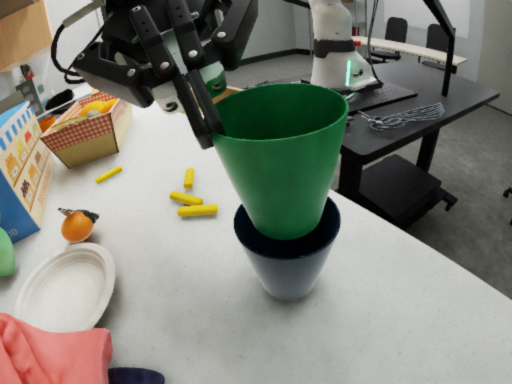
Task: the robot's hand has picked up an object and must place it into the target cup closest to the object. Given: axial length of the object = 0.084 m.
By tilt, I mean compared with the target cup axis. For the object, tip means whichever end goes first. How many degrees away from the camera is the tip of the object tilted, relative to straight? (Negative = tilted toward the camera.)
2.3°
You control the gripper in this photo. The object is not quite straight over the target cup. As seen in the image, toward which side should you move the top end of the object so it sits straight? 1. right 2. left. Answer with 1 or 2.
1
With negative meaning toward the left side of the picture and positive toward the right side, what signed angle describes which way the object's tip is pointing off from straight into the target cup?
+2.3°
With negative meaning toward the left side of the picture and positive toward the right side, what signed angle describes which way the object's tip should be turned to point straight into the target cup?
-2.3°
